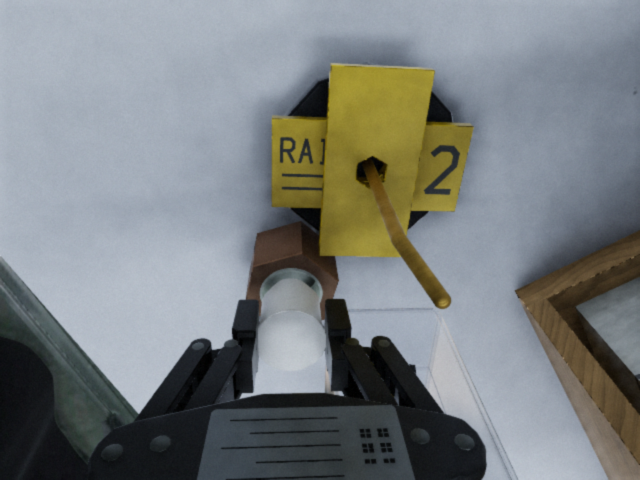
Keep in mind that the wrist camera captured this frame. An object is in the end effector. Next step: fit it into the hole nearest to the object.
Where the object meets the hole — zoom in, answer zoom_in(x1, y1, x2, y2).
zoom_in(220, 250, 350, 380)
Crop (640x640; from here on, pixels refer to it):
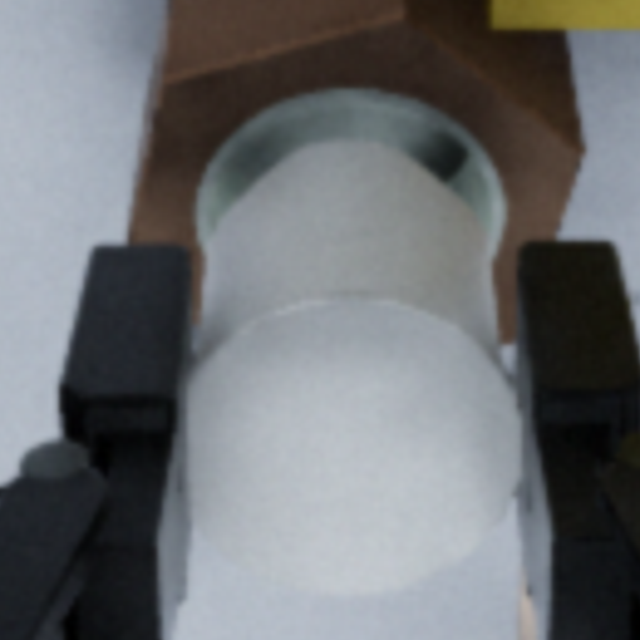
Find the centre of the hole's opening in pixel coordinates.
(350, 217)
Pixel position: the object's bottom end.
(349, 265)
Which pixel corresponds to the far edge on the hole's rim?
(350, 328)
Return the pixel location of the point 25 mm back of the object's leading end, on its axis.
(348, 444)
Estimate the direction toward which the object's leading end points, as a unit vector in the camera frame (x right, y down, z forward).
[-0.06, -0.39, 0.92]
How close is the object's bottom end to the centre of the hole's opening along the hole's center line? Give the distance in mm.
6.0 mm
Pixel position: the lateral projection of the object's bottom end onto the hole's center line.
(350, 261)
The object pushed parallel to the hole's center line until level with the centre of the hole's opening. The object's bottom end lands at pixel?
(349, 221)
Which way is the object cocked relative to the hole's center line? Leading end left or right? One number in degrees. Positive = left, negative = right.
0
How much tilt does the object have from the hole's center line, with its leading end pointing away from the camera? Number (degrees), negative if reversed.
+7
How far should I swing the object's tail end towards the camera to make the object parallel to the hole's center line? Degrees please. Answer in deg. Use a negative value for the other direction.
-7
